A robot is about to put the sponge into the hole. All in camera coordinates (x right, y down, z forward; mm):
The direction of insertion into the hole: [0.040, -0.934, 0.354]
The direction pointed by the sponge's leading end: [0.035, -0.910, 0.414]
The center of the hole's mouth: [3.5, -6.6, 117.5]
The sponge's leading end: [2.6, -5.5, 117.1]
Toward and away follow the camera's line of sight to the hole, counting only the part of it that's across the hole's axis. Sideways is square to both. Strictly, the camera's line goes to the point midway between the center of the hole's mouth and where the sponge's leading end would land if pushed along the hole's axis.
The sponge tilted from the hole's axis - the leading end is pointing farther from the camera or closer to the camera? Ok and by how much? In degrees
3.7 deg farther
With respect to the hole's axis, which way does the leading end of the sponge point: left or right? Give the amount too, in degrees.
0.3 deg left
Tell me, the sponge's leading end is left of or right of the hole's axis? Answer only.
Left
